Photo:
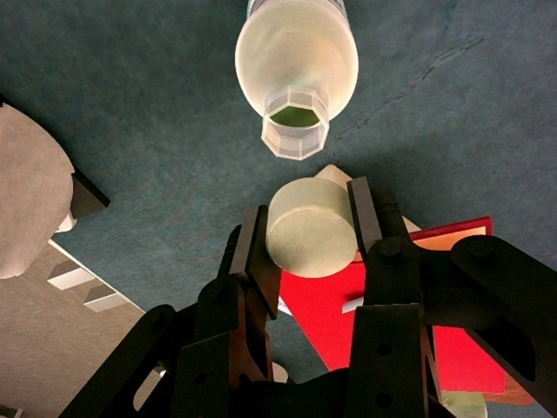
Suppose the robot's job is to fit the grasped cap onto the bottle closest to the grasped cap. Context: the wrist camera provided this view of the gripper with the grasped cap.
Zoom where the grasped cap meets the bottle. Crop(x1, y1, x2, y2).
crop(210, 90, 430, 310)
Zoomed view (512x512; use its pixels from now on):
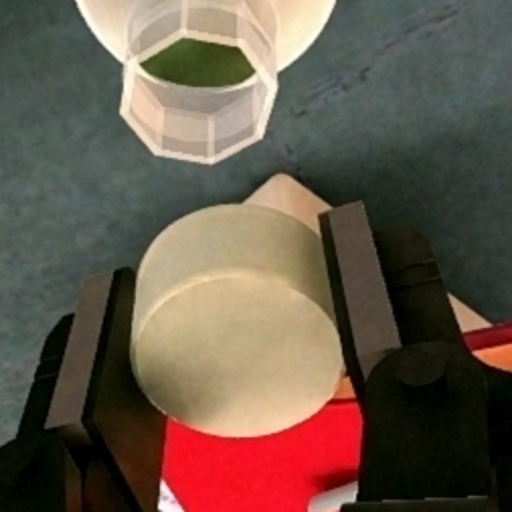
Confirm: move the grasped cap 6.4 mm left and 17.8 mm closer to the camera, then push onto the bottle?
No. Swing the grasped cap's tail end 10.4° farther from the camera, pivoting on its leading end. Then make that move, and slide it straight on.
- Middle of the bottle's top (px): (197, 101)
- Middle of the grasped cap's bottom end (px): (237, 293)
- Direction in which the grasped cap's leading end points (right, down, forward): [0.06, -0.55, 0.83]
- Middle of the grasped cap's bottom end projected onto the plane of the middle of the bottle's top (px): (234, 186)
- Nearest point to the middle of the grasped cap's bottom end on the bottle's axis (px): (194, 204)
